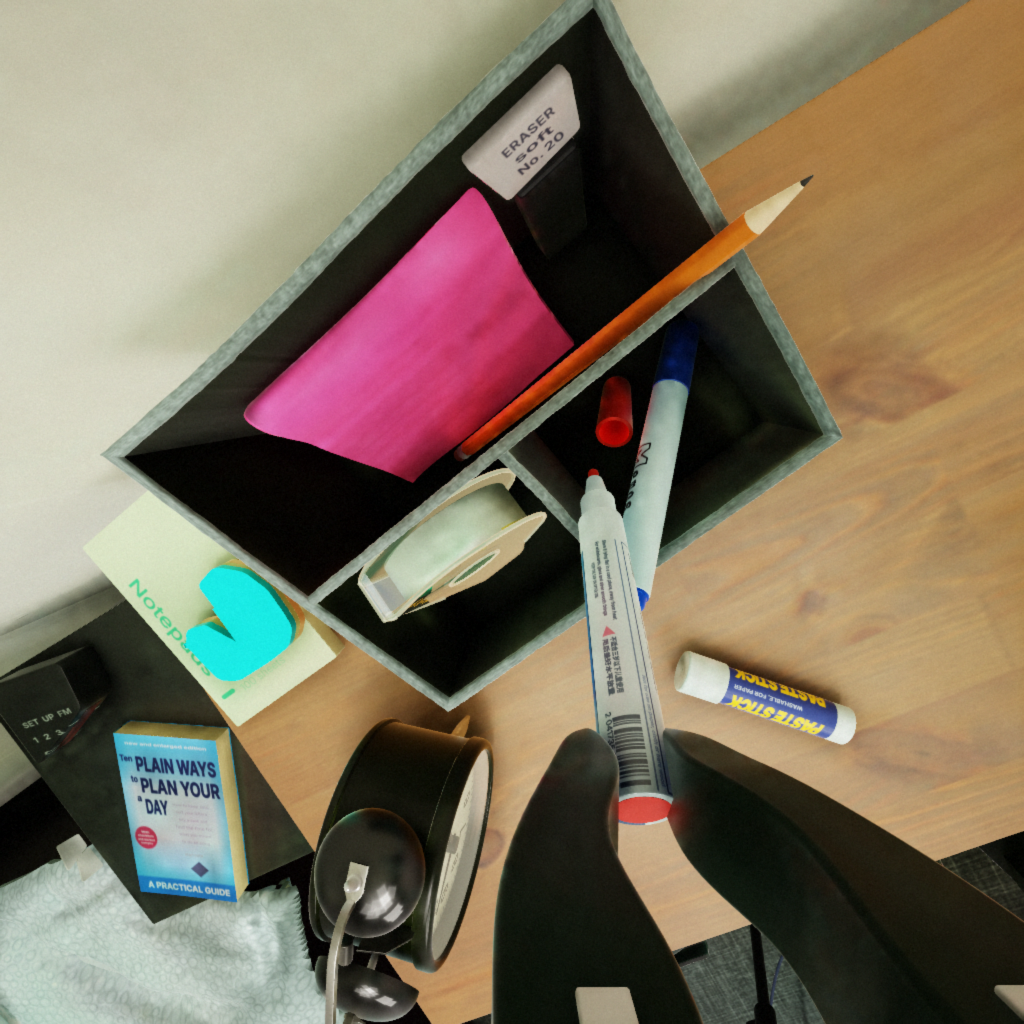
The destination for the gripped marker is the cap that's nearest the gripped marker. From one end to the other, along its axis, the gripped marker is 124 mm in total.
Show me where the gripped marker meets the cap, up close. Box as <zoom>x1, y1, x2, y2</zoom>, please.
<zoom>510, 340, 670, 500</zoom>
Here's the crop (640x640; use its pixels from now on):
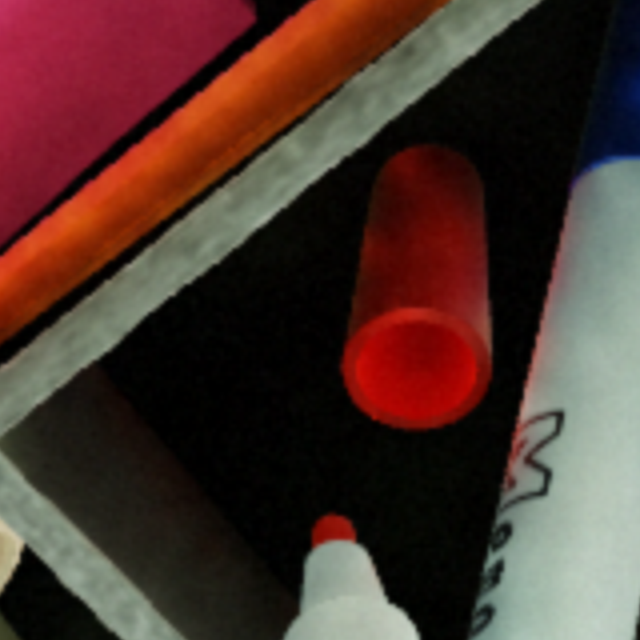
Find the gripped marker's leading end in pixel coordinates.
(332, 527)
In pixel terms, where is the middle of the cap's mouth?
(416, 370)
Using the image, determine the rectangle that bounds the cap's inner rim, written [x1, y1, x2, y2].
[356, 320, 476, 418]
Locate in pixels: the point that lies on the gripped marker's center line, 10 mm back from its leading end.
(341, 593)
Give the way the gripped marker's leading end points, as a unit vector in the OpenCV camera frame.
[0.02, -0.65, 0.76]
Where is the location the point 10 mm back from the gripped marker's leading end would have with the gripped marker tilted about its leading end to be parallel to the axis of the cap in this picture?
(325, 595)
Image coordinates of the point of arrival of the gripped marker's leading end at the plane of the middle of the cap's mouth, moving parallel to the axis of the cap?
(349, 348)
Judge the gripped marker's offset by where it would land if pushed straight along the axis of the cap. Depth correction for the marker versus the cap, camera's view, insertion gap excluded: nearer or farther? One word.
farther
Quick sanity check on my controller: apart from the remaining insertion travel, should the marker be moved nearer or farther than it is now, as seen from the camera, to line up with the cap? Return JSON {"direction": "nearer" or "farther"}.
{"direction": "farther"}
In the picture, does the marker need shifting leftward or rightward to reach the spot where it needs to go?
It needs shifting rightward.
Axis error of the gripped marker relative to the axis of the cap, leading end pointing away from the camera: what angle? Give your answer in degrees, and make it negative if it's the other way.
2
